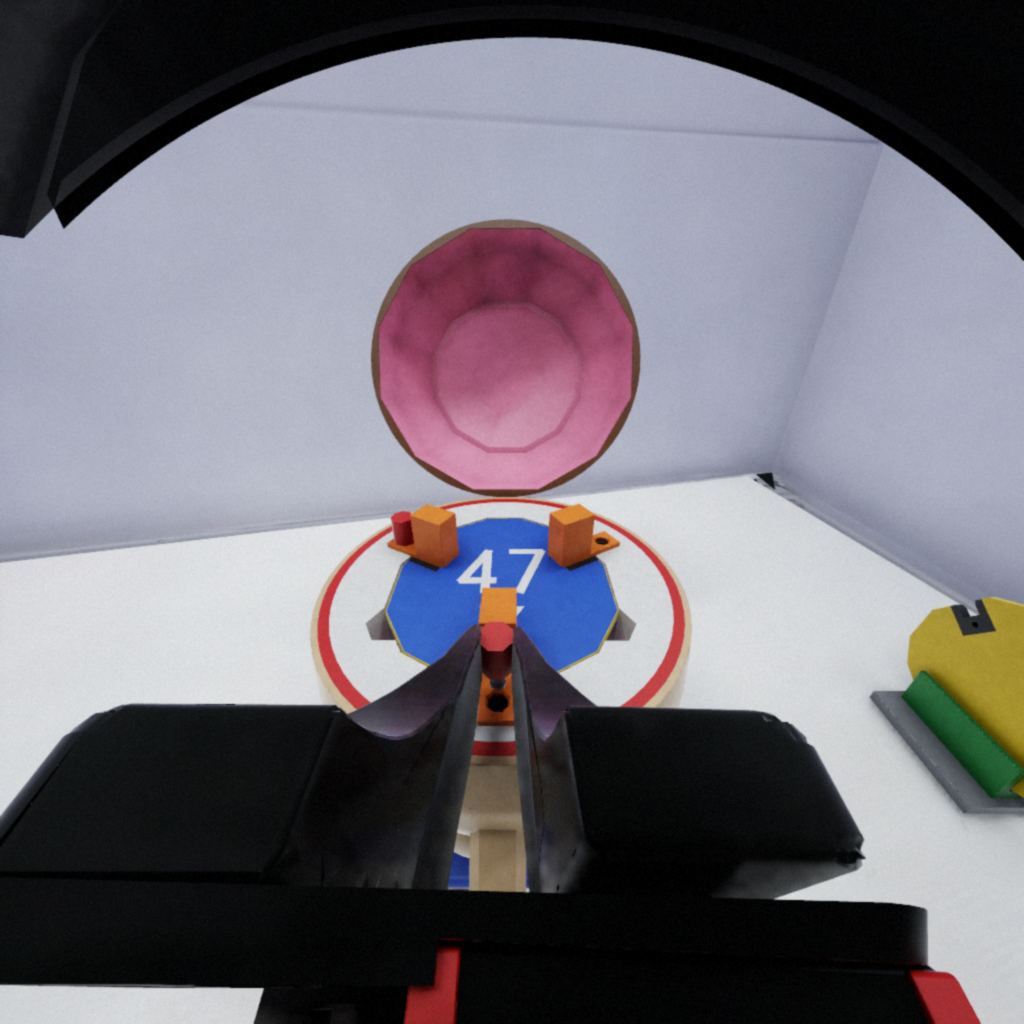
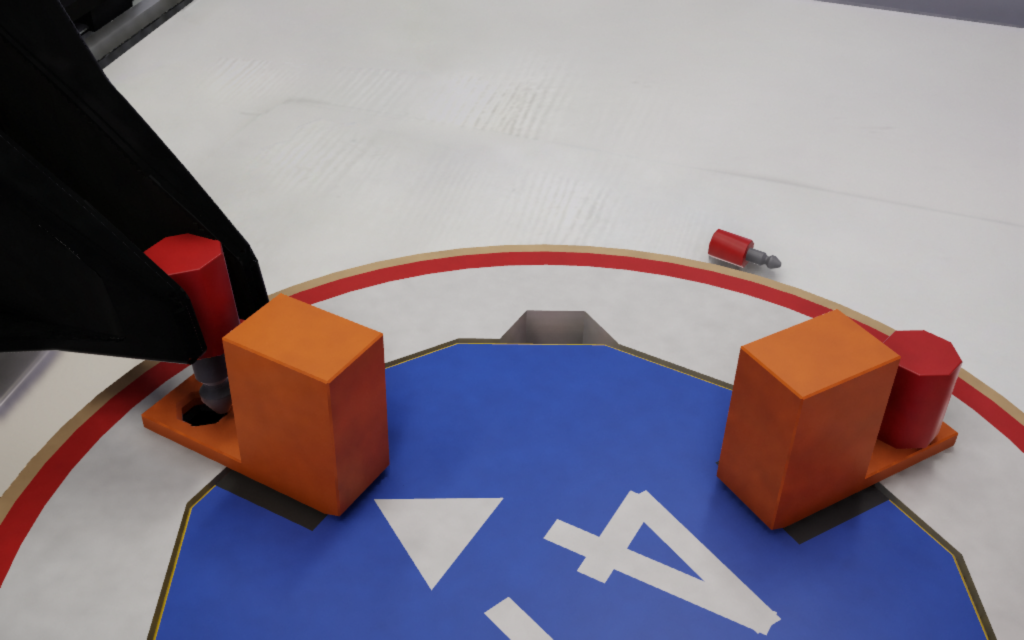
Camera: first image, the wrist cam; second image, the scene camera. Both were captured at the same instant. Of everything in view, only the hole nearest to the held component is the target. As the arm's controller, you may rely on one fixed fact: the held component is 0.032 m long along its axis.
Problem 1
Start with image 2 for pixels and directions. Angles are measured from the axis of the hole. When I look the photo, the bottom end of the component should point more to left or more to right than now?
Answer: left
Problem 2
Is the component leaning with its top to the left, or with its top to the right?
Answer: Top to the left
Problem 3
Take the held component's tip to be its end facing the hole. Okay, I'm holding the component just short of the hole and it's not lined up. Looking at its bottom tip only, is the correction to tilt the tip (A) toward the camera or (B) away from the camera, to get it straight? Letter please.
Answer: B
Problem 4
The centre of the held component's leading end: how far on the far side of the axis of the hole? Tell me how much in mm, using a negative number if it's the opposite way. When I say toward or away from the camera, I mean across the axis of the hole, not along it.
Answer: -3.4
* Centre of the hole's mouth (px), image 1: [497, 701]
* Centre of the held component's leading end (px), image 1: [498, 688]
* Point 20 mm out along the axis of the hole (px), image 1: [496, 664]
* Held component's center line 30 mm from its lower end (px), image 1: [495, 638]
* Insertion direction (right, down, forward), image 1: [0.00, 0.86, 0.51]
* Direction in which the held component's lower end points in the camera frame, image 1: [0.00, 0.81, 0.59]
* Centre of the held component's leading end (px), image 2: [223, 410]
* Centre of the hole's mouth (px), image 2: [204, 407]
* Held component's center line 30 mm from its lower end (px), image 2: [184, 260]
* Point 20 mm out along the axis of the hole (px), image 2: [187, 314]
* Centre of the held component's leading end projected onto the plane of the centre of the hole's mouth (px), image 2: [224, 416]
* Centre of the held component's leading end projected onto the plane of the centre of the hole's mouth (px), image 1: [498, 690]
